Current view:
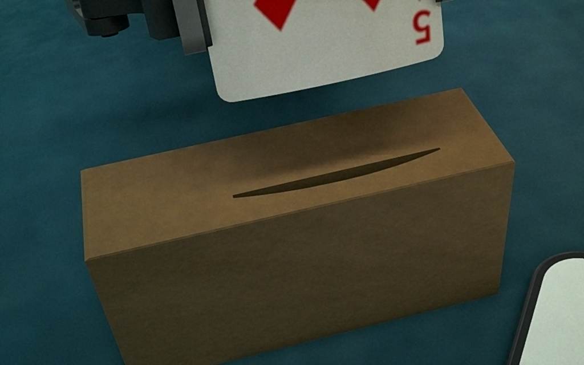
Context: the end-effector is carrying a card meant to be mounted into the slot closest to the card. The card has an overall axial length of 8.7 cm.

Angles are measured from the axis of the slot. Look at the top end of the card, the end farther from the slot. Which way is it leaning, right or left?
Left

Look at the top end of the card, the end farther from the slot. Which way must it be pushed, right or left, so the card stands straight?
Right

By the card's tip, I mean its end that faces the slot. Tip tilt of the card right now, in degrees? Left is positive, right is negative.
-4°

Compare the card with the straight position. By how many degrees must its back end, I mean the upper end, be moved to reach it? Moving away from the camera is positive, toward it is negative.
-16°
